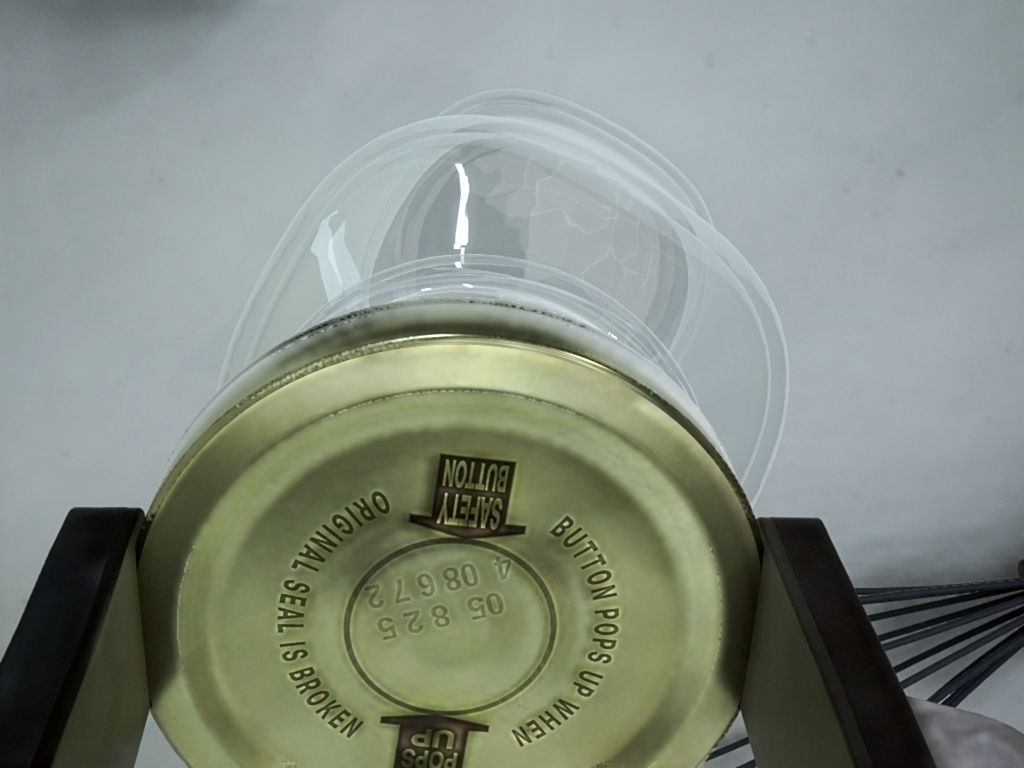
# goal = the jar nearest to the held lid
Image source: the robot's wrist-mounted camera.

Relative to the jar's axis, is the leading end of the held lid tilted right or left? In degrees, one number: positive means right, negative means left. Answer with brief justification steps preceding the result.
Leading end at (451, 577)
10 mm back along its center line: (453, 630)
If it were straight, that would be at (440, 619)
The difference has a component of 15.6 px right
At about 9.79 px/mm, that's 15.6 / 9.79 = 1.6 mm
Its tail end leans asin(1.6 / 10) = 9° that way, so its leading end points left
Answer: -9
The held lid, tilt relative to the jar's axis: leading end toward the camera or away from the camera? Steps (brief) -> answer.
Leading end at (451, 577)
10 mm back along its center line: (453, 630)
If it were straight, that would be at (440, 619)
The difference has a component of 8.6 px away from the camera
At about 8.82 px/mm, that's 8.6 / 8.82 = 1.0 mm
Its tail end leans asin(1.0 / 10) = 6° that way, so its leading end points toward the camera
Answer: Toward
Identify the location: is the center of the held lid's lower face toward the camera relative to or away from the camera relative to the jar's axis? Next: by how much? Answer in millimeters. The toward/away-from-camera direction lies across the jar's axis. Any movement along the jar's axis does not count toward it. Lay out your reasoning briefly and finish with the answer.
Leading end at (451, 577), jar at (465, 524)
Gap along the axis ≈ 13.8 mm
Pushed straight on, it lands at (464, 528)
Its miss has a component of 4.0 px away from the camera
Scale that way ≈ 7.66 px/mm
Offset = 4.0 / 7.66 = 0.5 mm
Answer: Away, 0.5 mm
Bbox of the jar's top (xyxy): [223, 281, 713, 741]
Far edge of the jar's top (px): (409, 733)
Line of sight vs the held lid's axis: 33°
